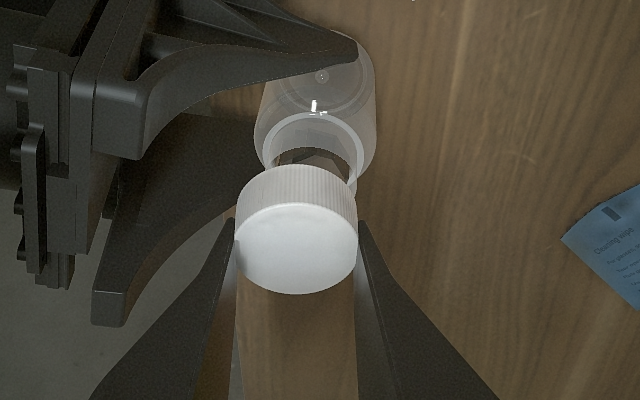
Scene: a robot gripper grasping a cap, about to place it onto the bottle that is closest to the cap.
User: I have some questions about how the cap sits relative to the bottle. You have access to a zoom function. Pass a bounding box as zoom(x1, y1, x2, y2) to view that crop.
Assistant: zoom(180, 80, 400, 300)
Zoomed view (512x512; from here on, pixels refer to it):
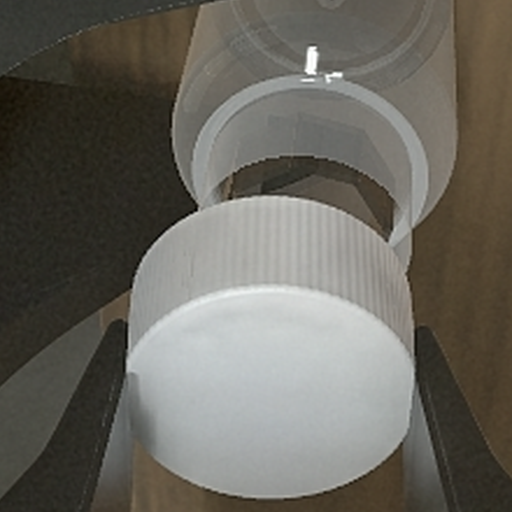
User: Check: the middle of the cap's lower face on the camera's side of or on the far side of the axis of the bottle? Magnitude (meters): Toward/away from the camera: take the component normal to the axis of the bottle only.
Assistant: Camera's side, 0.0051 m
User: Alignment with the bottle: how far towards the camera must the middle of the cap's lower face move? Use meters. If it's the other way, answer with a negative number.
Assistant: -0.0051
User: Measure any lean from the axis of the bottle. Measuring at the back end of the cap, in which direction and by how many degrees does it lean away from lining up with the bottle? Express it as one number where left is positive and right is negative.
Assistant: -4°
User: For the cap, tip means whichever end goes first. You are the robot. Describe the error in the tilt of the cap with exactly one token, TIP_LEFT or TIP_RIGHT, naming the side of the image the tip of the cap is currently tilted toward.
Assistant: TIP_LEFT
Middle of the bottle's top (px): (304,235)
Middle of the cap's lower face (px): (271,306)
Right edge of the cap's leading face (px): (409,315)
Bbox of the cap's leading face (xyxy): [131, 195, 409, 405]
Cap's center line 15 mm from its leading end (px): (270,385)
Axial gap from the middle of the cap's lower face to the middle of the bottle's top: 0.0226 m
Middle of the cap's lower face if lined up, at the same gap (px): (293,337)
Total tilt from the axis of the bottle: 4 degrees
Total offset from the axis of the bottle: 0.0061 m
